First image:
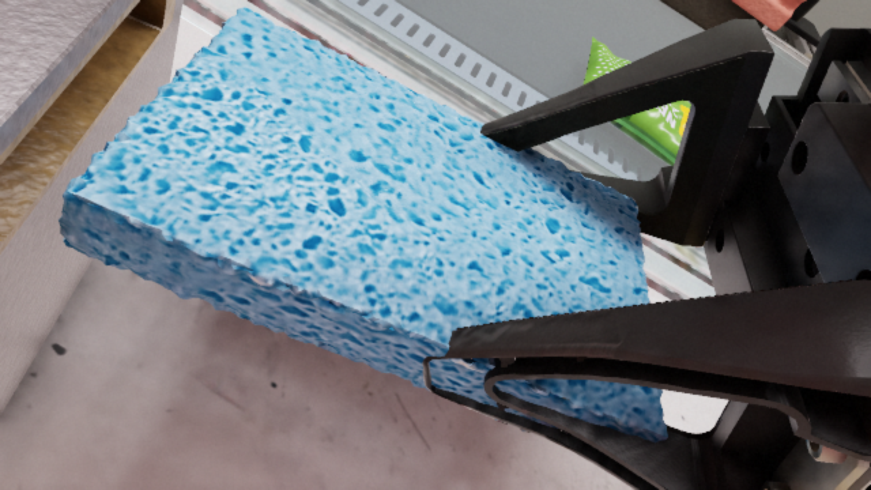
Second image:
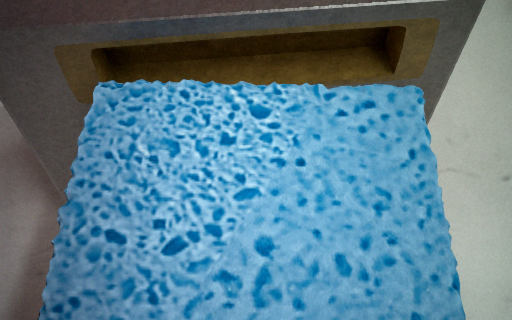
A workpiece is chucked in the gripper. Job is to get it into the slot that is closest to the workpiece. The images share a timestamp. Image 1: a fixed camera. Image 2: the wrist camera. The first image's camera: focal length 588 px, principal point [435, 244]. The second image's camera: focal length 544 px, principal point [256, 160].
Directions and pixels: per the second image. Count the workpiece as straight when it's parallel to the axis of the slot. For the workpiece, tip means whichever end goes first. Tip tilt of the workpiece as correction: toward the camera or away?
As correction, the tip should be tilted 2° toward the camera.
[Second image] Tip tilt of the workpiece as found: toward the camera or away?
As found, the tip is tilted 2° away from the camera.
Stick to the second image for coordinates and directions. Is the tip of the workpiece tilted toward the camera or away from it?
away
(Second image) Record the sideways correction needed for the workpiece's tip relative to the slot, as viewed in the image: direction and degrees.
Left, 7°
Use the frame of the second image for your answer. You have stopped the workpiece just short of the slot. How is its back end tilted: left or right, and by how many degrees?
Left, 7°
